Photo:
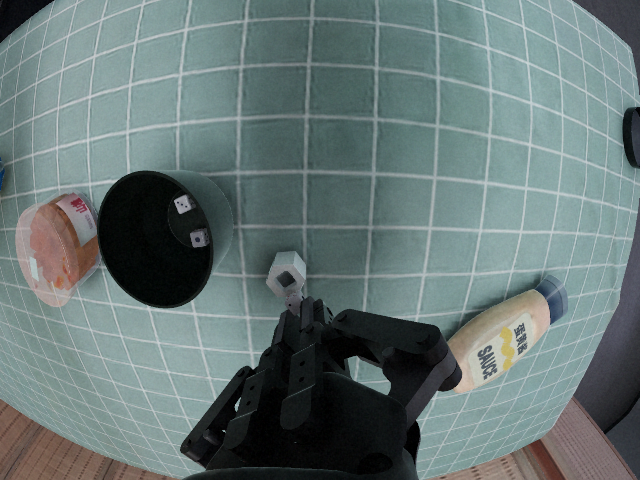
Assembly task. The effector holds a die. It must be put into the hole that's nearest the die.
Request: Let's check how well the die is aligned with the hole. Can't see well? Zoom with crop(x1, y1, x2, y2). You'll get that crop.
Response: crop(260, 240, 360, 340)
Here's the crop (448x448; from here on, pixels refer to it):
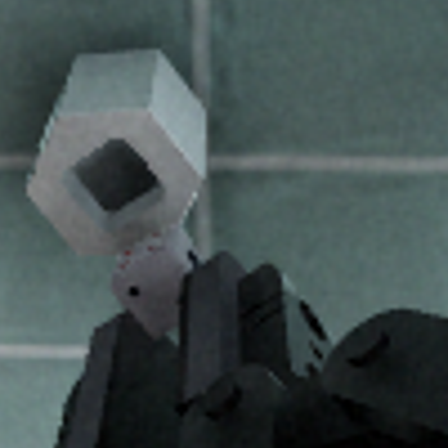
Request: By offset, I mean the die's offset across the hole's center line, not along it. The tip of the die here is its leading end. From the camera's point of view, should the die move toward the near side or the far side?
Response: Toward the near side.
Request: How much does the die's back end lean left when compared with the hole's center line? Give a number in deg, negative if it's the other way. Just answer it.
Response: 4
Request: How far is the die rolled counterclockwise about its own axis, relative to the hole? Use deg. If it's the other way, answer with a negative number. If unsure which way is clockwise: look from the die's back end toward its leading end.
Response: -1
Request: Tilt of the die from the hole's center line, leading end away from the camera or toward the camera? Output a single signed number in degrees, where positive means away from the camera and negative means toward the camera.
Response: 5
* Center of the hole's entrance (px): (113, 185)
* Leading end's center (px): (166, 265)
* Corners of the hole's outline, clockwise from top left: (55, 175), (121, 132), (170, 194), (105, 236)
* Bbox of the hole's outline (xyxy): [55, 132, 170, 236]
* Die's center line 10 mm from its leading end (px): (159, 293)
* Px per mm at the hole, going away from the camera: 6.2
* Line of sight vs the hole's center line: 25°
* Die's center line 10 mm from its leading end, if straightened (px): (164, 298)
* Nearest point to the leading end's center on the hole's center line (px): (111, 191)
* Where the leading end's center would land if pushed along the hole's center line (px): (167, 259)
